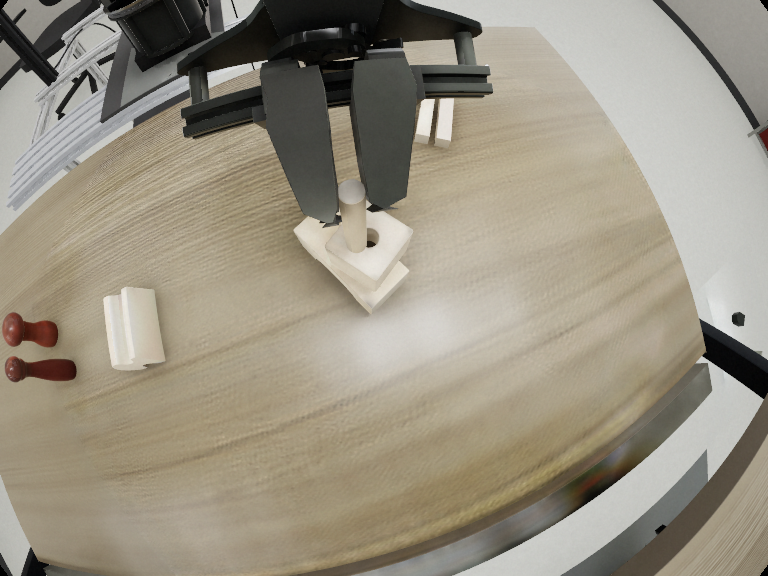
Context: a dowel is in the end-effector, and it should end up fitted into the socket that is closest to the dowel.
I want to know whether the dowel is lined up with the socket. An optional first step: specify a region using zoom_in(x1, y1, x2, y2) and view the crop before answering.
zoom_in(310, 190, 410, 290)
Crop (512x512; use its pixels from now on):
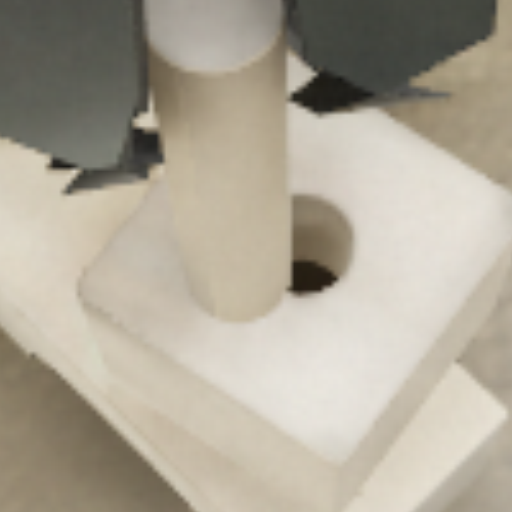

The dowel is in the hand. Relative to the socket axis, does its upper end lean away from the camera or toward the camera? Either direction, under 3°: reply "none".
none

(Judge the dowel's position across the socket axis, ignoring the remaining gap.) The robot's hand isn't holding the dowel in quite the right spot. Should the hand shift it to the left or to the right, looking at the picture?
It should shift it to the right.

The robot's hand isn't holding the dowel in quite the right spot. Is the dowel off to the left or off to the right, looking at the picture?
It's off to the left.

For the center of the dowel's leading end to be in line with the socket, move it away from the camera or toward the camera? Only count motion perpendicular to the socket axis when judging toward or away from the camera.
Away

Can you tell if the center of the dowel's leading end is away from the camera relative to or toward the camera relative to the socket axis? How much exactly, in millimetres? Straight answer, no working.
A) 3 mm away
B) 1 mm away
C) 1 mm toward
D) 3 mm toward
D

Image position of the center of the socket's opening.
(300, 243)

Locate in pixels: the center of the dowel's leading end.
(238, 275)

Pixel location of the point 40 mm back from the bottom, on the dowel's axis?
(217, 61)

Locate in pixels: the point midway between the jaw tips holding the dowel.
(233, 154)

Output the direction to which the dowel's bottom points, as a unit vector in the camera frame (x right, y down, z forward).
[-0.04, 0.22, 0.97]

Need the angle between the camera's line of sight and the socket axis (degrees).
20°

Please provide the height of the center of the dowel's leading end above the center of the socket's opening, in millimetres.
0 mm

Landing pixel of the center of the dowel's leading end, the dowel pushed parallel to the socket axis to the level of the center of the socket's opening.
(238, 277)
